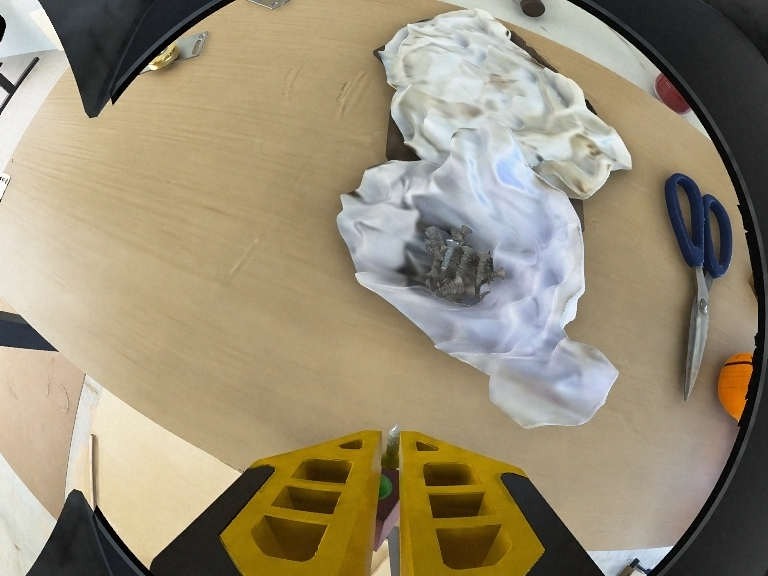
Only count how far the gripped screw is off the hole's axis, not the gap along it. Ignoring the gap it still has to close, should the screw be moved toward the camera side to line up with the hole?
No
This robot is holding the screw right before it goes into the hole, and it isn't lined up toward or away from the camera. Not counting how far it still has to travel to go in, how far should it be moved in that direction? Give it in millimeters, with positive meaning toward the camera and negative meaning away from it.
-3 mm
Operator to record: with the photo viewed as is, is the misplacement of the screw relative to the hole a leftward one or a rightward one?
Rightward
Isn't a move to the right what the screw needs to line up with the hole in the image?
No
